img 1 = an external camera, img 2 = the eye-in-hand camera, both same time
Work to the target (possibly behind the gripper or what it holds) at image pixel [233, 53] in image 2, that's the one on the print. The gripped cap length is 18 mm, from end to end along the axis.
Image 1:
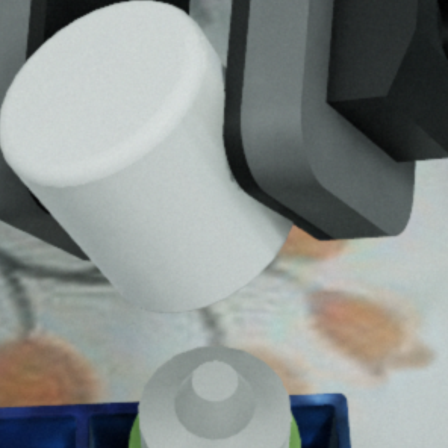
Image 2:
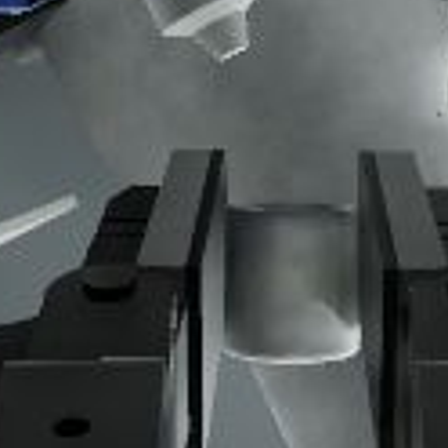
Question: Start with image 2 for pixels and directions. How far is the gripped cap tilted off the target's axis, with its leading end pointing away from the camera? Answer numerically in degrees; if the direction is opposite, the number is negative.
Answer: -1
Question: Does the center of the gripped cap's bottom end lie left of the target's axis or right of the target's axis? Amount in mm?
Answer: Left, 2 mm
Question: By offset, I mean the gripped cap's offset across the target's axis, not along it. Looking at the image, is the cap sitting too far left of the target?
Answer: Yes
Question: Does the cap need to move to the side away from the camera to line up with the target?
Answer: Yes
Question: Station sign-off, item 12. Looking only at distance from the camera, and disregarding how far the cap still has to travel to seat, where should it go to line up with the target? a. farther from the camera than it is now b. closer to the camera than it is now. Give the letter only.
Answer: a
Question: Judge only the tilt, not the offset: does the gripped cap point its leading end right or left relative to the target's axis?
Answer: Right
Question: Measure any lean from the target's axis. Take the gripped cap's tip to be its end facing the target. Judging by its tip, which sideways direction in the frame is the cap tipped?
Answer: Right
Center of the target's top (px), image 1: (215, 380)
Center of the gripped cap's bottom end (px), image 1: (202, 226)
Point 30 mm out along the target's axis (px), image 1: (215, 198)
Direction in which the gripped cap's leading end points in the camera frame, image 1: [0.40, 0.52, 0.76]
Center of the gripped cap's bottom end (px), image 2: (291, 206)
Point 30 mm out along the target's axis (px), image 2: (332, 258)
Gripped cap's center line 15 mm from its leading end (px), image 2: (290, 324)
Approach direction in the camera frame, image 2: [-0.44, -0.89, 0.10]
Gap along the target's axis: 21 mm
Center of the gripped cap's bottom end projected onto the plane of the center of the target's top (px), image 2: (220, 57)
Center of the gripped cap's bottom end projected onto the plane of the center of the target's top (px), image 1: (203, 352)
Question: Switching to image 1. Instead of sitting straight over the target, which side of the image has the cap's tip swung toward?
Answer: Right
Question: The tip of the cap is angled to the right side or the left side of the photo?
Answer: It is angled to the right side.
